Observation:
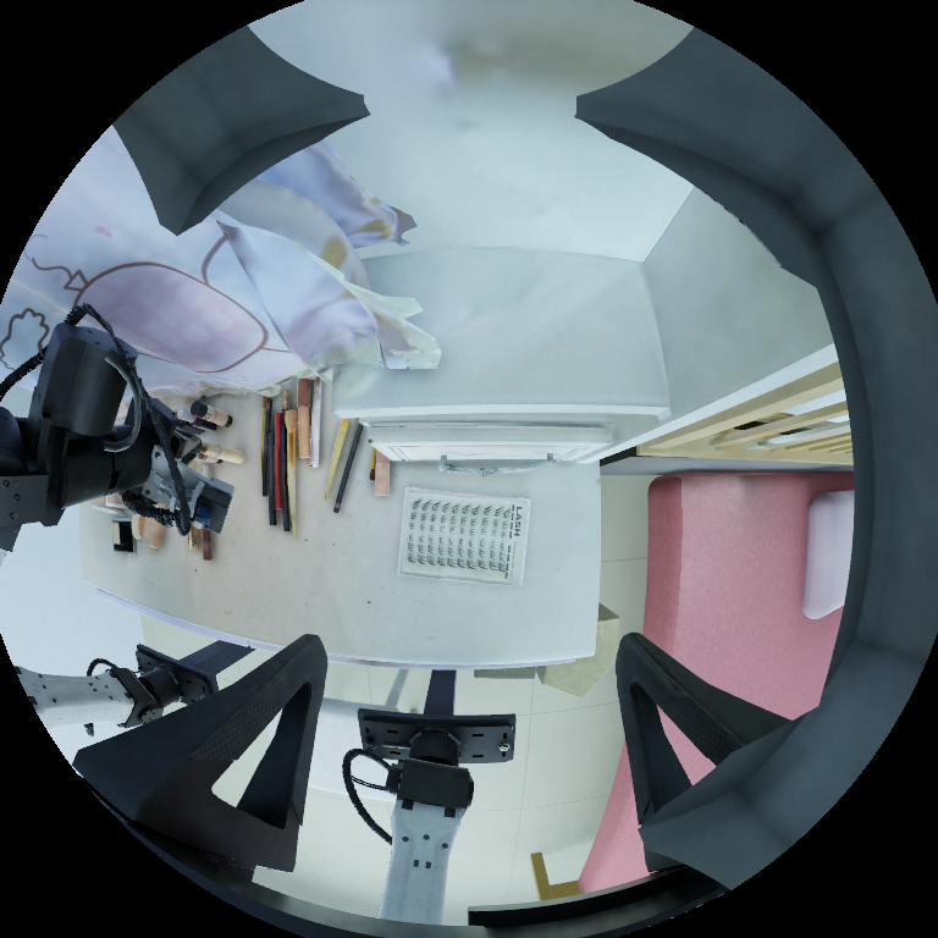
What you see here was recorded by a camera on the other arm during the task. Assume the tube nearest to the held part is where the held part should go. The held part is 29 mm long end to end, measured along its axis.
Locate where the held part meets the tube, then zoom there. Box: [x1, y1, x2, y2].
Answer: [120, 380, 250, 510]
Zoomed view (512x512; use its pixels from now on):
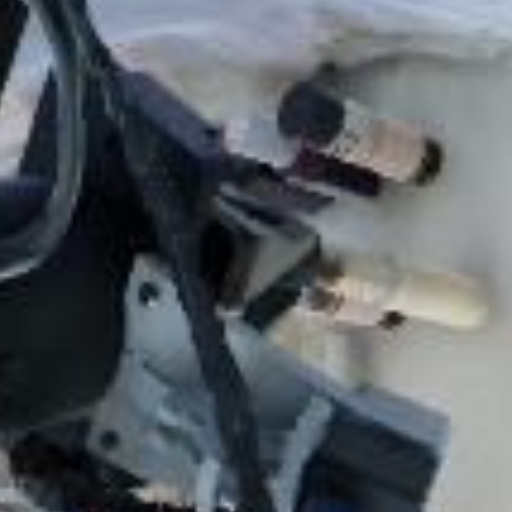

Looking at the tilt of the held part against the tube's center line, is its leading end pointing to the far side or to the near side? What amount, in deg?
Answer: Unclear from this view: probably between 23 degrees to the near side and 6 degrees to the far side. A closer look or another angle would help.

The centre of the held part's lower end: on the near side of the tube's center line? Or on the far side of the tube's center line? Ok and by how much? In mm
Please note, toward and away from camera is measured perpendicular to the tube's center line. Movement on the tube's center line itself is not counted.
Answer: Hard to tell from this view: somewhere between 0 mm and 10 mm to the far side. I'd look again from closer, or from another side.

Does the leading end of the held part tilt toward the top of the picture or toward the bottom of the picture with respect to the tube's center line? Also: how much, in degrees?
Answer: Hard to tell from this view: probably between 17 degrees up and 12 degrees down. I'd look again from closer, or from another side.

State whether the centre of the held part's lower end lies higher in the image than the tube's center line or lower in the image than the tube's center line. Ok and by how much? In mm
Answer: Higher, 1 mm

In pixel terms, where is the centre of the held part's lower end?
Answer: (309, 258)

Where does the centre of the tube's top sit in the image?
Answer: (330, 267)

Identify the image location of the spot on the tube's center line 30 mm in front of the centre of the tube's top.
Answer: (266, 250)

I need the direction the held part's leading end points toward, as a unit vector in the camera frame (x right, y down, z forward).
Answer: [0.19, 0.07, 0.98]

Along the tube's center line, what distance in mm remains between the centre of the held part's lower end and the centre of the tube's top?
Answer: 5 mm

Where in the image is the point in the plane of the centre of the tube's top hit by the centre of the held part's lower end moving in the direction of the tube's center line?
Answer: (318, 261)

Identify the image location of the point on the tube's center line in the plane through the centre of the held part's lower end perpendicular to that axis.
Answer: (321, 265)
